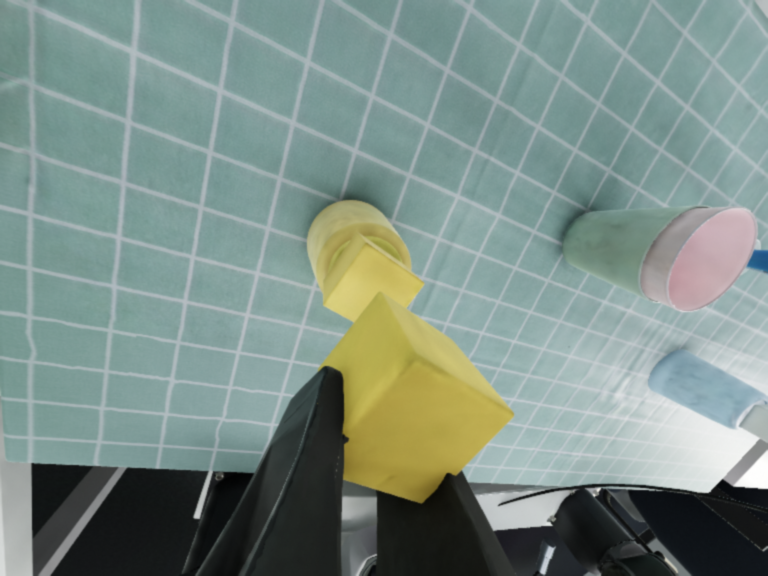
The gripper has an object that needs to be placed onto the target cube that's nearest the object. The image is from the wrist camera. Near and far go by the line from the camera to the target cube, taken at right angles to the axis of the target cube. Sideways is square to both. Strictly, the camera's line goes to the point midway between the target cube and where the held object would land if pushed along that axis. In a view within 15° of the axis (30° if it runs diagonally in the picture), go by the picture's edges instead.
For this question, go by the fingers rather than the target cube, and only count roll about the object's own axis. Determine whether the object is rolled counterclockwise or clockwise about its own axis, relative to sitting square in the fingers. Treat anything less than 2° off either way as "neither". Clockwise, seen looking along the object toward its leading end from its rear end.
neither

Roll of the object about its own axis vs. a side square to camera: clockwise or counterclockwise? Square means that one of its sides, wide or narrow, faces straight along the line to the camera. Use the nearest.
Counterclockwise

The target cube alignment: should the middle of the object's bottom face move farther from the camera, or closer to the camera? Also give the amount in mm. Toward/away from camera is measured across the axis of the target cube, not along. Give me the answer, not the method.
7.4 mm closer

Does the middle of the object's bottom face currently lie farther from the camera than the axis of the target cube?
Yes

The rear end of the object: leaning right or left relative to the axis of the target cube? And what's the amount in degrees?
0.5° left

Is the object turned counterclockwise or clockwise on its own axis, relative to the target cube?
Clockwise

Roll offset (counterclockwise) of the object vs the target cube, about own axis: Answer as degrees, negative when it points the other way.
-2.1
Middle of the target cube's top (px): (375, 294)
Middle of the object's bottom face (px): (387, 353)
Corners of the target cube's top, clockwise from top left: (366, 241), (426, 283), (383, 339), (321, 305)
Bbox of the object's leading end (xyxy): [316, 289, 452, 406]
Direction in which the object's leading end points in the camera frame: [-0.21, -0.35, 0.91]
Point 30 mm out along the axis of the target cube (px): (391, 325)
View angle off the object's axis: 37.0°
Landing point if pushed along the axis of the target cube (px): (371, 312)
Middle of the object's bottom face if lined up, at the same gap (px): (394, 330)
